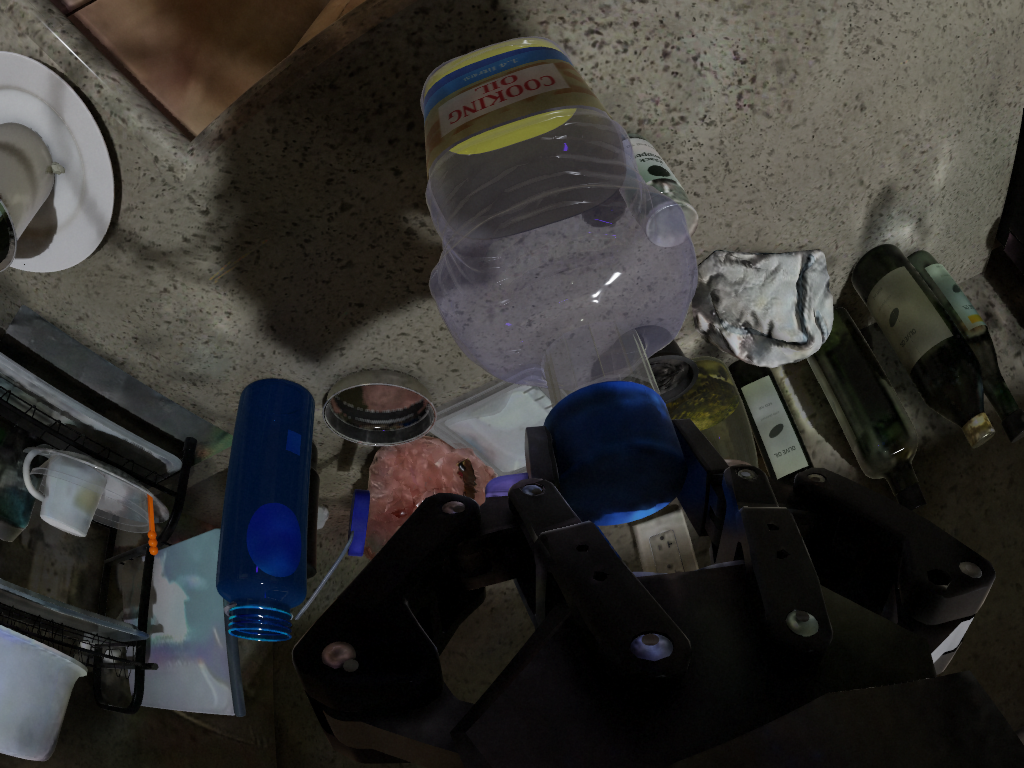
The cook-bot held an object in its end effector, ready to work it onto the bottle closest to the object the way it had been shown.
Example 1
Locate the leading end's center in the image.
[604, 423]
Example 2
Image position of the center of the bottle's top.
[607, 407]
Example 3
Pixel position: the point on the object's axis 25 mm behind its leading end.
[620, 487]
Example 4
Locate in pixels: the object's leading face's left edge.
[543, 439]
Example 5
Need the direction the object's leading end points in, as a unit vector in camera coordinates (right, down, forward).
[-0.07, -0.71, 0.70]
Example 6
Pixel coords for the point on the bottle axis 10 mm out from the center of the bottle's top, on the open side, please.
[614, 432]
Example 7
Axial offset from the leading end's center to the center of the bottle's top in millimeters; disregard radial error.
6 mm
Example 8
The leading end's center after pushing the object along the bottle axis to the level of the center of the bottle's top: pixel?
[601, 409]
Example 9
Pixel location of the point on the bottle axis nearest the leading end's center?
[611, 421]
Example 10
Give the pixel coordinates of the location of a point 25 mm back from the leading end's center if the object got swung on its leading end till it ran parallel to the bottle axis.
[623, 492]
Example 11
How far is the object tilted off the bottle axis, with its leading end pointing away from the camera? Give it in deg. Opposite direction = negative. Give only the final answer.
+9
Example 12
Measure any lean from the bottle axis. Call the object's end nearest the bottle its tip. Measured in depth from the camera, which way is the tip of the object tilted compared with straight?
Away from the camera
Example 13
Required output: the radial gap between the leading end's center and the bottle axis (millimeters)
2 mm
